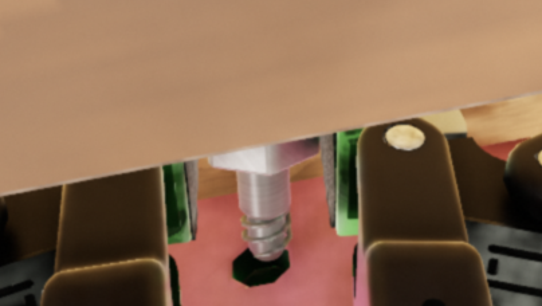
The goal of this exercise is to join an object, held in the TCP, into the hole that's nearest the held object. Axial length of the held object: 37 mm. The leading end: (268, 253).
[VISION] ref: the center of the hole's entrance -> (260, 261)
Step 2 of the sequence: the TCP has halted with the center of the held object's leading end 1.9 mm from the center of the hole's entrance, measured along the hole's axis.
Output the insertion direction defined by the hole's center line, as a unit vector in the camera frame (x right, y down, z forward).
[0.16, 0.87, 0.47]

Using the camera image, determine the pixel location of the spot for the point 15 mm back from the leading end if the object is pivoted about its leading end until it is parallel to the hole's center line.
(253, 193)

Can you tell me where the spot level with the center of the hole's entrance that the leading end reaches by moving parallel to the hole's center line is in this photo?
(269, 261)

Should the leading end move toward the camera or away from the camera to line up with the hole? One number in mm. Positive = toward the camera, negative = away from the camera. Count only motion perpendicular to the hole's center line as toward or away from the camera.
-0.7

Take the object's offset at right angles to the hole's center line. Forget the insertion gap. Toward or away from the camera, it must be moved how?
Away from the camera

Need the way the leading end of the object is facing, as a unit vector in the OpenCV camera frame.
[0.03, 0.93, 0.36]

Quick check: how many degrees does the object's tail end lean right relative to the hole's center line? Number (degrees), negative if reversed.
9

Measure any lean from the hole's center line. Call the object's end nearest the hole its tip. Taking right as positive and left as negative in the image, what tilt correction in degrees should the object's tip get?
9°

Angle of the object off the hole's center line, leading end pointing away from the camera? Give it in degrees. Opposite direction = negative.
-6

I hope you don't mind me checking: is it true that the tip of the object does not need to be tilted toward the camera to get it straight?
Yes

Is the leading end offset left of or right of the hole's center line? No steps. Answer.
right

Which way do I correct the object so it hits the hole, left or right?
left

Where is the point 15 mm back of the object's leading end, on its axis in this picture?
(264, 186)
